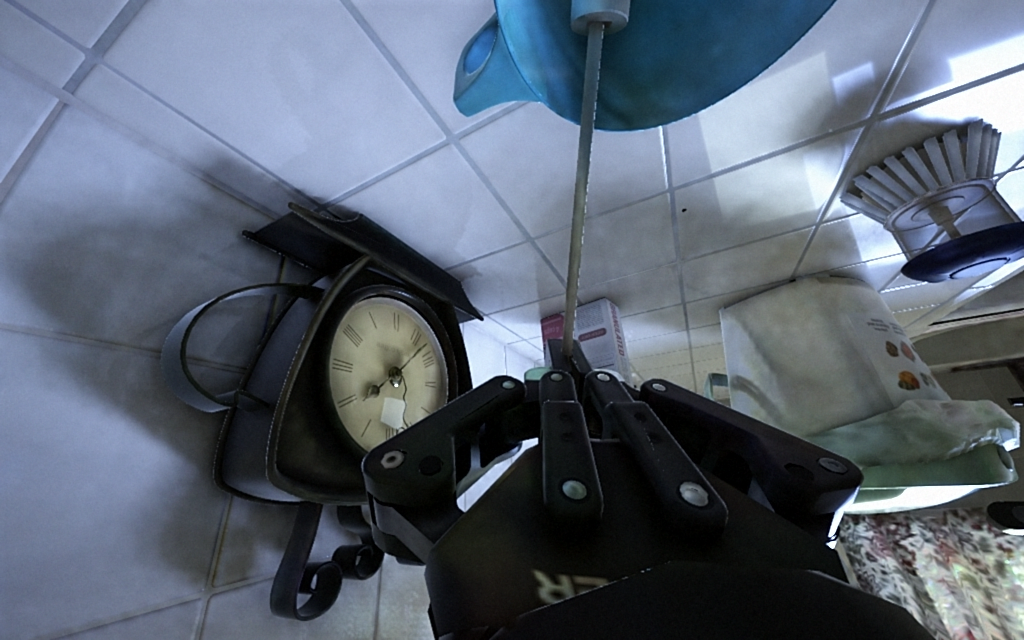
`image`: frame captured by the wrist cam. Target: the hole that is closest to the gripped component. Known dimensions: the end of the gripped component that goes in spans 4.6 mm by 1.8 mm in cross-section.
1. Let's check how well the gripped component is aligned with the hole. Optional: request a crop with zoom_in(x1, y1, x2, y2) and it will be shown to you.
zoom_in(560, 0, 710, 150)
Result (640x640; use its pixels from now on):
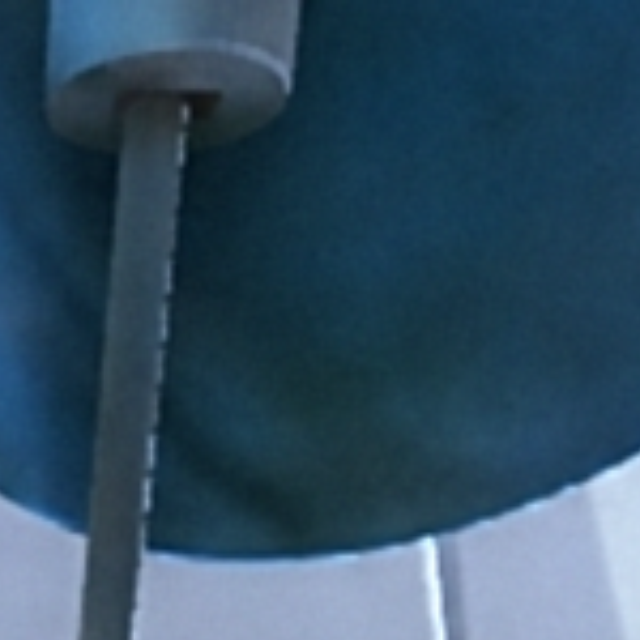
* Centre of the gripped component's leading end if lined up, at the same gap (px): (163, 123)
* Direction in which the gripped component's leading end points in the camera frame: [0.03, -0.94, -0.33]
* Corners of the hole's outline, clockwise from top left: (119, 88), (225, 91), (208, 121), (106, 119)

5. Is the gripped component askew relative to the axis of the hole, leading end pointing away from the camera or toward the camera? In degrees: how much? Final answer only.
1.3° away

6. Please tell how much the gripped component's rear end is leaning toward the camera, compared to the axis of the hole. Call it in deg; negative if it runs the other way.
1.3
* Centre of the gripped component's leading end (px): (156, 101)
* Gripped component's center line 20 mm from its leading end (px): (129, 403)

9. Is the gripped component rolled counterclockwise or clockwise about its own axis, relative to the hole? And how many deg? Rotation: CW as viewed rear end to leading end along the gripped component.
Can't tell exactly from this view: probably between 7.0° clockwise and 25.0° counterclockwise. I'd look again from closer, or from another side.

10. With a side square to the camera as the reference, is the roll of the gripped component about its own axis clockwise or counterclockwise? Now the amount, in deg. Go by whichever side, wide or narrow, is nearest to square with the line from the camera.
Can't tell exactly from this view: somewhere between 1.0° counterclockwise and 33.0° counterclockwise. A closer look or another angle would help.
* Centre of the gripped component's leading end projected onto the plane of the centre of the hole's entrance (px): (157, 82)
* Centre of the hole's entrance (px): (164, 105)

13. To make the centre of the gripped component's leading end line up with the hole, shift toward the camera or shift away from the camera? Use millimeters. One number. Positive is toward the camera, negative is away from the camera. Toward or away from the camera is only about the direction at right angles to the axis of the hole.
-4.1

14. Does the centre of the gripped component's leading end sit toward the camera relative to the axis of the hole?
Yes
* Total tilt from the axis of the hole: 1.4°
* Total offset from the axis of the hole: 4.1 mm
